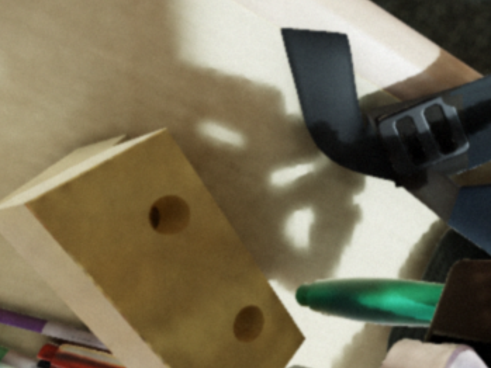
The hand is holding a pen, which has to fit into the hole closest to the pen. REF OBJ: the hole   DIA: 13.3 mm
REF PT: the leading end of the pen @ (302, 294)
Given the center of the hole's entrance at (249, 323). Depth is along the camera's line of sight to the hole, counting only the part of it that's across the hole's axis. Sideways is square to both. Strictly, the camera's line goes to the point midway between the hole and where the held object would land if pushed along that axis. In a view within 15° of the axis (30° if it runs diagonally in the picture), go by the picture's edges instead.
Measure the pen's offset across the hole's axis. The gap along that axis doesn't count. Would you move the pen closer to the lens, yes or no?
Yes

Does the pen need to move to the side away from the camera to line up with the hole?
No

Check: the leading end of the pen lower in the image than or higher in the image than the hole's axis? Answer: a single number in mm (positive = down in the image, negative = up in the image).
-12.1

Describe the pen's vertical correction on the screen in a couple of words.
Move it down

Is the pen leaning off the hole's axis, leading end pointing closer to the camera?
No

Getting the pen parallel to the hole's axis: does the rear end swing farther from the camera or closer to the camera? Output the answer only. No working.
Farther
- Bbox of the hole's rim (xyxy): [233, 305, 264, 343]

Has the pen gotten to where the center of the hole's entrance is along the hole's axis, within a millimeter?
No
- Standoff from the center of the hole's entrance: 22.9 mm
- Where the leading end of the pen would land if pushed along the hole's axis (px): (261, 291)
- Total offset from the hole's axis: 12.3 mm
